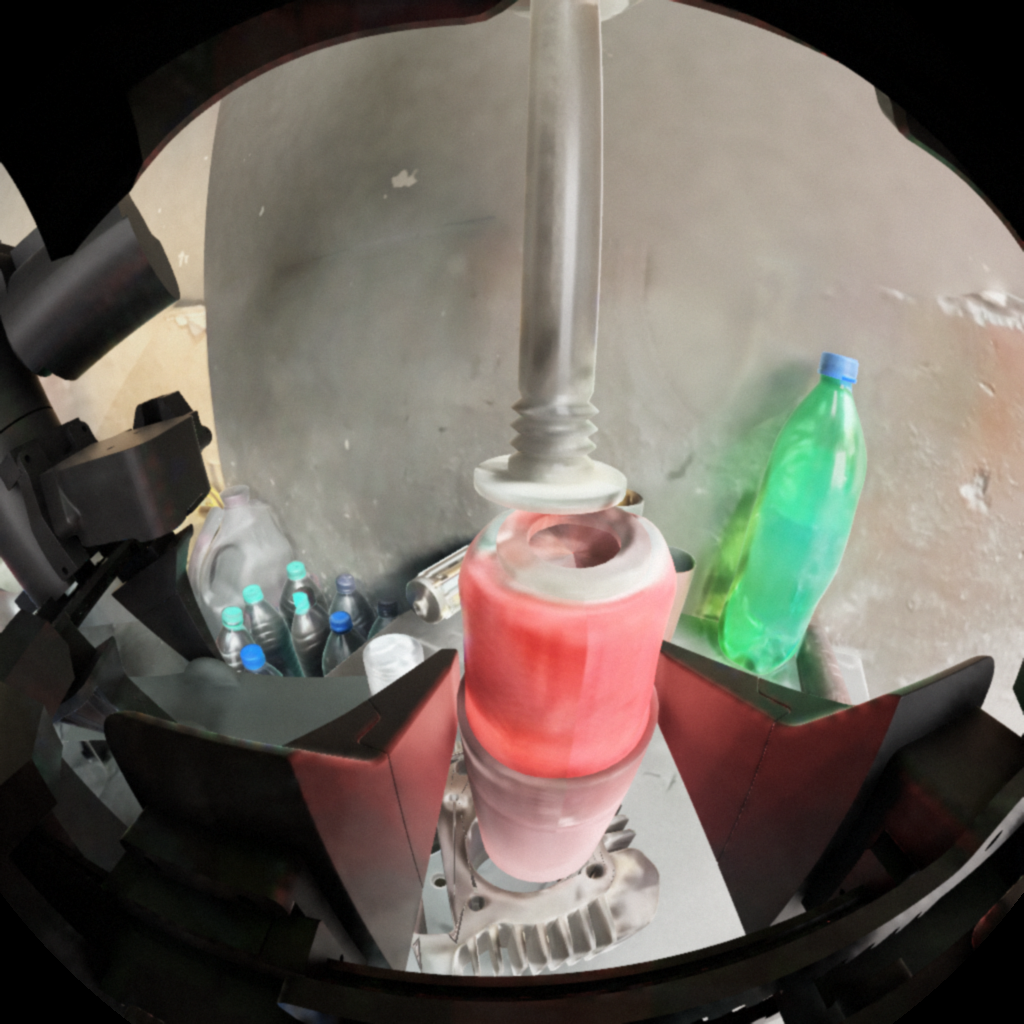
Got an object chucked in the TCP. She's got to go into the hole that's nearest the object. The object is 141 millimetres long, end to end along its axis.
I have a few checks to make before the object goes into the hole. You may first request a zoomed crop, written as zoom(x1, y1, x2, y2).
zoom(210, 440, 740, 970)
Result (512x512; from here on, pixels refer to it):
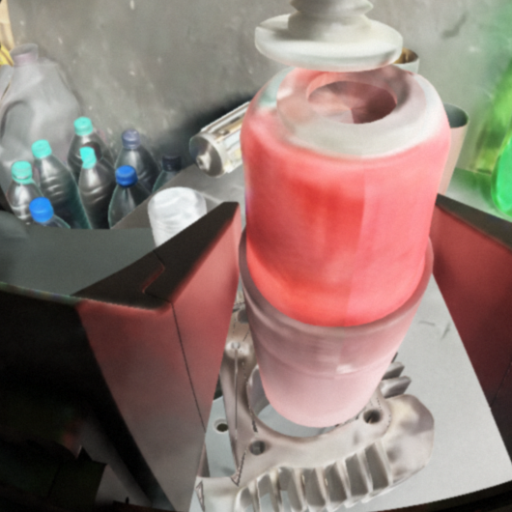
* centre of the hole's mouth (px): (302, 389)
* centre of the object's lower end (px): (318, 376)
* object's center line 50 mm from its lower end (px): (326, 328)
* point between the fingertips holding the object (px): (323, 219)
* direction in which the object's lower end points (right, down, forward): [0.00, 0.87, 0.50]
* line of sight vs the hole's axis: 23°
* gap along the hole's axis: 18.1 mm
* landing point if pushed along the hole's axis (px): (315, 392)
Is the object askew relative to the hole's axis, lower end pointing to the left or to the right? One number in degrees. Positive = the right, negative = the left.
1
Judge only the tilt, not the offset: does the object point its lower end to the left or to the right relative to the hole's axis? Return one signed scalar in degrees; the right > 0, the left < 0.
1
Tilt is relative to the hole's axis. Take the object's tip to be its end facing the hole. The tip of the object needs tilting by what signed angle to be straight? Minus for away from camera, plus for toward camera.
+6°
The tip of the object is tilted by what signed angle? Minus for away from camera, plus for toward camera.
-6°
